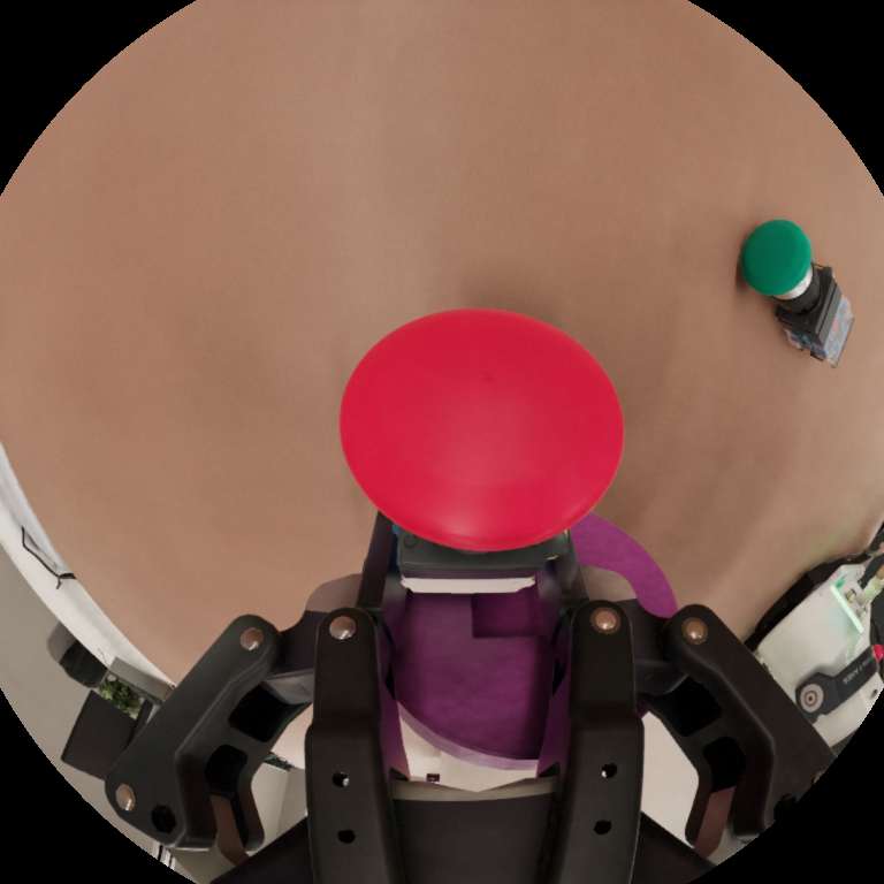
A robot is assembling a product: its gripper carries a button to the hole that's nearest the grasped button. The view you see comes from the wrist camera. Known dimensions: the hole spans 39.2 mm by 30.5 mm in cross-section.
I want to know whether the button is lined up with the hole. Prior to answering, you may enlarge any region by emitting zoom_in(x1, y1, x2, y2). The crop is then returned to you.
zoom_in(230, 240, 760, 770)
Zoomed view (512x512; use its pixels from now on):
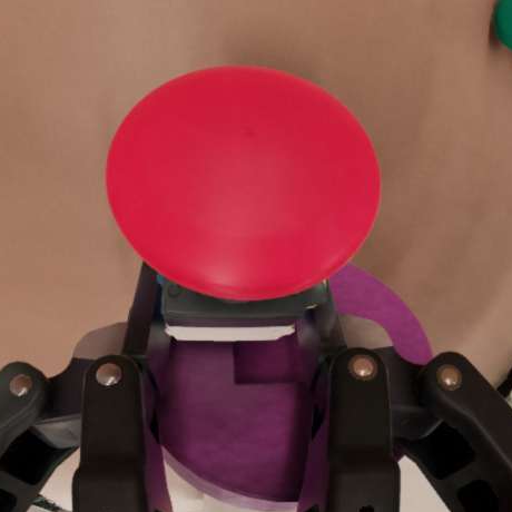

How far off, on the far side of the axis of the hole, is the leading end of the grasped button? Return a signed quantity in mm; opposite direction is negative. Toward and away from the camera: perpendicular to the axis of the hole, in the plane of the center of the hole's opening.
7.9

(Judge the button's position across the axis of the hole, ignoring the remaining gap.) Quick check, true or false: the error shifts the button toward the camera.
False

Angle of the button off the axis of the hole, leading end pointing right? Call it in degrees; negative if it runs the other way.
-5.1

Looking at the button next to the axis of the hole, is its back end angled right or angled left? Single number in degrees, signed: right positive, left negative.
5.1

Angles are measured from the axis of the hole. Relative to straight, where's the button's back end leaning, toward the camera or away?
It's leaning toward the camera.

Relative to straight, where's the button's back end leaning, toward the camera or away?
It's leaning toward the camera.

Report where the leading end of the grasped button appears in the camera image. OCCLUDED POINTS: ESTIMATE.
(226,300)

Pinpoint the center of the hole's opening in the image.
(292,342)

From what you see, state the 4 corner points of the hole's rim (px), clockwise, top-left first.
(231,309), (336,306), (358,375), (234,384)

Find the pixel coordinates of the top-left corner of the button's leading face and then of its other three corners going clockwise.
(180,261), (271,261), (275,340), (176,340)

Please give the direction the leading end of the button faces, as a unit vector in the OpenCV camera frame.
[0.02, 0.54, 0.84]

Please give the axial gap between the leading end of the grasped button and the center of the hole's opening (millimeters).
6.5 mm

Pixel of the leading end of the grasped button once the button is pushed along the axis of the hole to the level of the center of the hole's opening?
(225,313)

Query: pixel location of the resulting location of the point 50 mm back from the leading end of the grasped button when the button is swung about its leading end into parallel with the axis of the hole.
(236,162)

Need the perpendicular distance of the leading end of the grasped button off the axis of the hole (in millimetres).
25.4 mm
